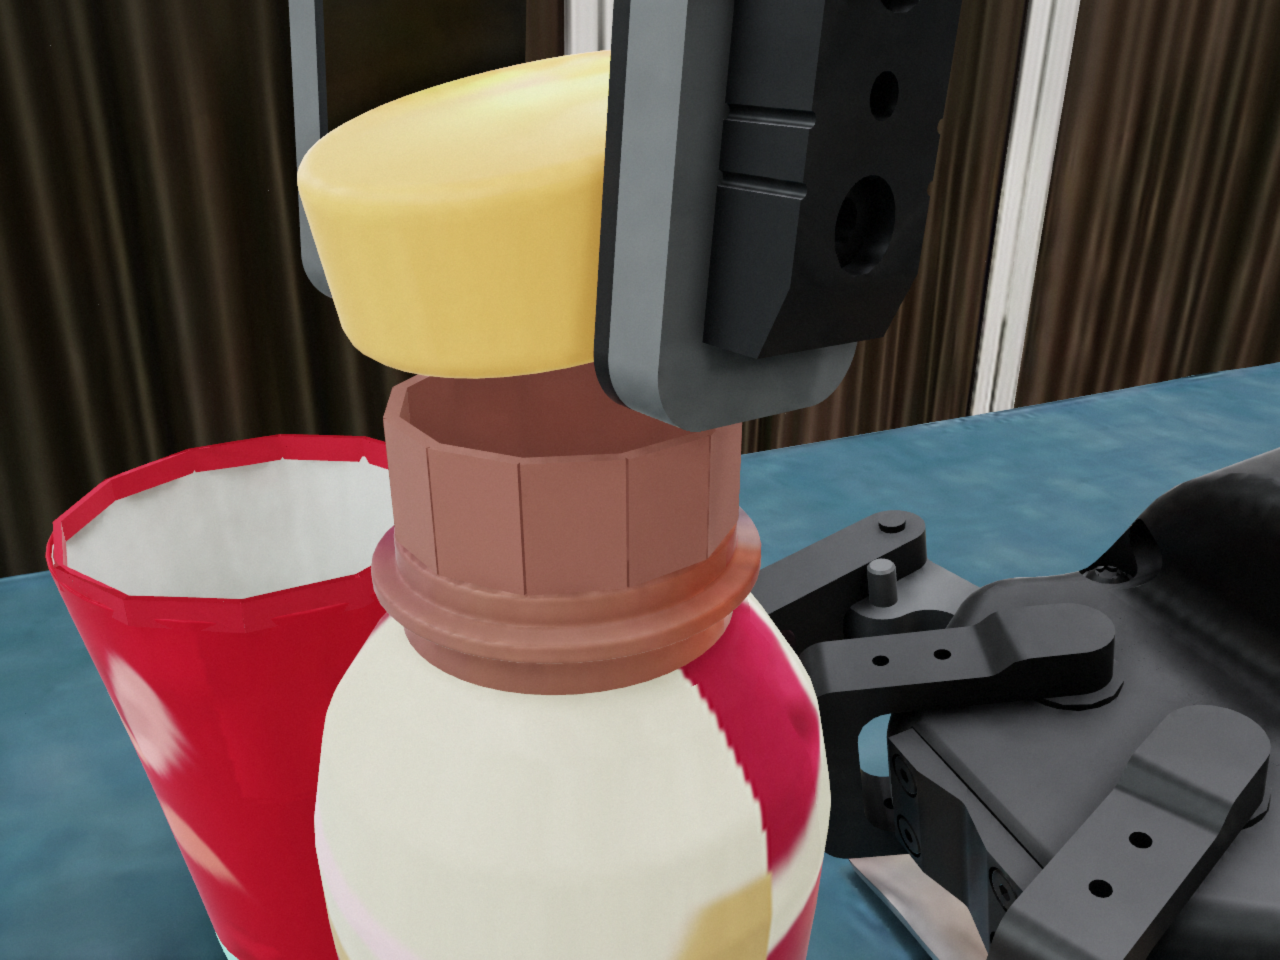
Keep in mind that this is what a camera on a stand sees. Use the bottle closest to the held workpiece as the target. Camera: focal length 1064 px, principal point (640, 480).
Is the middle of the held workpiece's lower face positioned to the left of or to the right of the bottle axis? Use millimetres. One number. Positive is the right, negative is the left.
-1
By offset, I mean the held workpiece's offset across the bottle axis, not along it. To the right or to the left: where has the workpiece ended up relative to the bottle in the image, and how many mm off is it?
To the left, 1 mm
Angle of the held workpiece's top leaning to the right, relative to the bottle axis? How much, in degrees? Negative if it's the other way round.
-10.2
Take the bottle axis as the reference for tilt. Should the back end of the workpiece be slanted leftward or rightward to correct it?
It should be slanted rightward.
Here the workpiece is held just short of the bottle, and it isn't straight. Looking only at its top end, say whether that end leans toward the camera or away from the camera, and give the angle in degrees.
Toward the camera, 7.3°
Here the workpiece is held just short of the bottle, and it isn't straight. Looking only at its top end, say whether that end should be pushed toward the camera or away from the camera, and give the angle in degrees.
Away from the camera, 7.3°
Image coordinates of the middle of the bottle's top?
(565, 392)
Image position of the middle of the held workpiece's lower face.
(556, 290)
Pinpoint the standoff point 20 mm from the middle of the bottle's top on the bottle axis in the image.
(560, 173)
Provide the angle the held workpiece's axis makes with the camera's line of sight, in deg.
68.8
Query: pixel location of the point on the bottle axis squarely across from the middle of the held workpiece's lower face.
(562, 290)
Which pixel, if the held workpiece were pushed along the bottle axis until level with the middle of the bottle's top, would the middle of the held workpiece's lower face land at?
(558, 392)
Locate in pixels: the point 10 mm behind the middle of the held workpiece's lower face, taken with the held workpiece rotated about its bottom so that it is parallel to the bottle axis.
(553, 176)
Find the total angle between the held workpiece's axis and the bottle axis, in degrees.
12.5
